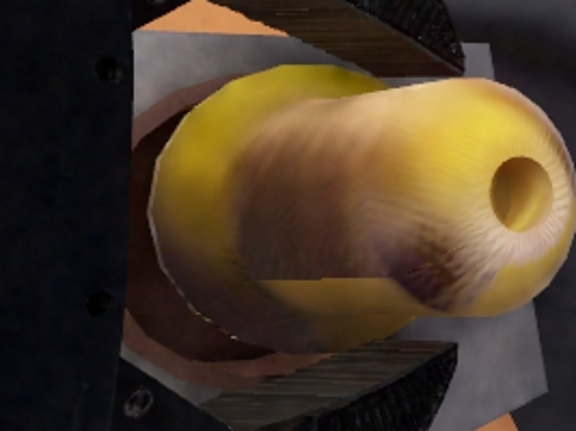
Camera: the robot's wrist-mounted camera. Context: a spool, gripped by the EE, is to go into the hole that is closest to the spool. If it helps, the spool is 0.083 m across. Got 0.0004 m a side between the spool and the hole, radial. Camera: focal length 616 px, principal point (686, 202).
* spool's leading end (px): (332, 209)
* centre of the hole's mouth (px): (293, 230)
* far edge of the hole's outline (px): (426, 220)
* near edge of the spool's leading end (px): (147, 218)
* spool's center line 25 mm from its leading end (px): (372, 205)
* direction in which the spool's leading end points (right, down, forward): [-0.79, 0.04, 0.61]
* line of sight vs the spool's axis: 22 degrees
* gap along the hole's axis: 11.3 mm
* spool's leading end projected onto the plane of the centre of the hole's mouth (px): (315, 210)
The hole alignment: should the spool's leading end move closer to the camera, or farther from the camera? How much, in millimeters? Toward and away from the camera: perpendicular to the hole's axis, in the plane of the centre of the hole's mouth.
6.4 mm closer
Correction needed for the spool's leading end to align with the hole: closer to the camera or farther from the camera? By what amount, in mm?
6.4 mm closer
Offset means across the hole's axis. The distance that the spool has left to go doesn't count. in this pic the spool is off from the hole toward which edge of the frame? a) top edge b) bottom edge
a
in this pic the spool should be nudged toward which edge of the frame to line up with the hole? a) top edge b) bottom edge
b
